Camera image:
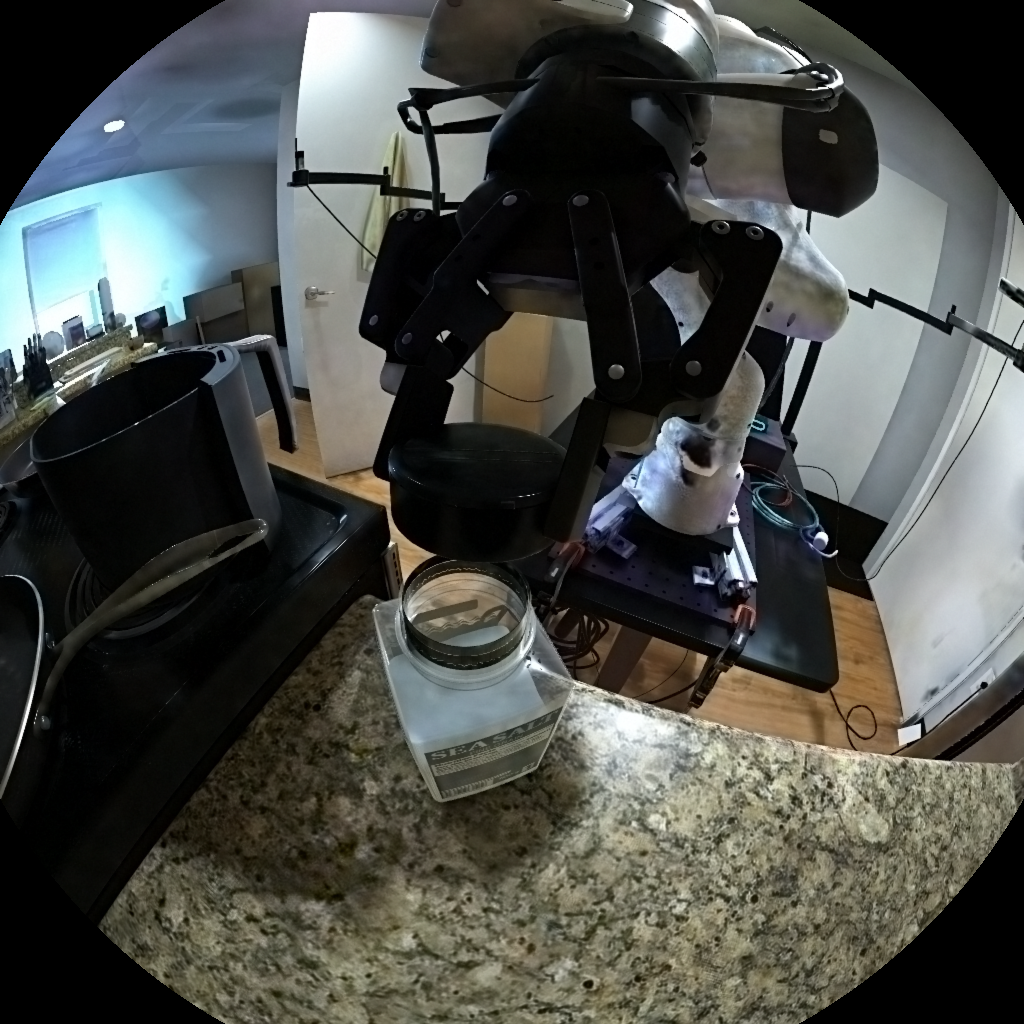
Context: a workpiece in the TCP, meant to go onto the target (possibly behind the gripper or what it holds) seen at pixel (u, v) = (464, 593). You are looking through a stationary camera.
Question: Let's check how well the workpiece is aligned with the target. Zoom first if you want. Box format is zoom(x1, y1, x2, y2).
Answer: zoom(300, 370, 640, 710)
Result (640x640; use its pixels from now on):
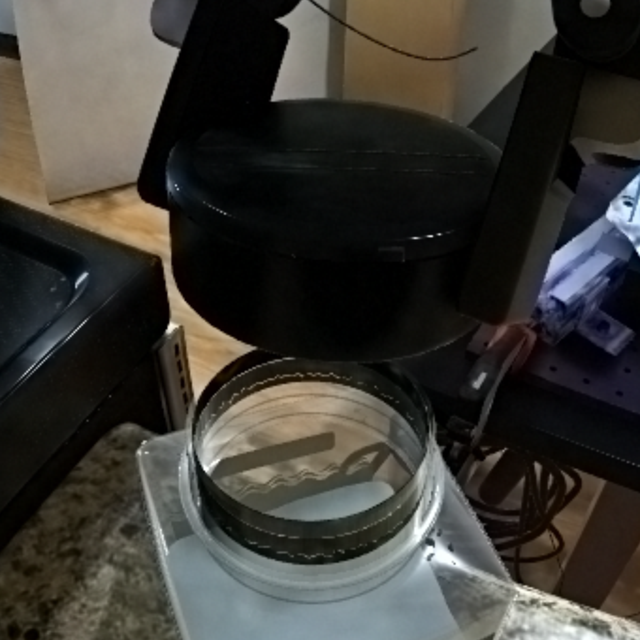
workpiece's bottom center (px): (337, 261)
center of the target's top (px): (310, 420)
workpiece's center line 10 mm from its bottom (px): (341, 207)
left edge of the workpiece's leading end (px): (174, 254)
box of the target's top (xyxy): [185, 334, 435, 527]
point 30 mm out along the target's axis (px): (309, 303)
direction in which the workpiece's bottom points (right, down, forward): [-0.10, 0.85, 0.52]
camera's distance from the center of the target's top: 14.8 cm

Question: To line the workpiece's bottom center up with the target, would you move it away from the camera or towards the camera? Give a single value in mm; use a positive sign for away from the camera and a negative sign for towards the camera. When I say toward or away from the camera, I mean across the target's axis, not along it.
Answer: -4.8

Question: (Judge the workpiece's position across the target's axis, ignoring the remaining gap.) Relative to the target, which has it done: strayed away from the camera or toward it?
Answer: away

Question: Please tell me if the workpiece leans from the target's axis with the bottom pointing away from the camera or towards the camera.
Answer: towards

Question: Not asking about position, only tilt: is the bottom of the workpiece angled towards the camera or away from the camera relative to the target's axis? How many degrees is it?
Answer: 6.5° towards

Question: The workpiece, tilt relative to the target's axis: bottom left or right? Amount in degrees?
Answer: 2.0° left

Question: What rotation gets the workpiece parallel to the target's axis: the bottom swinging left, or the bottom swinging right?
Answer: right
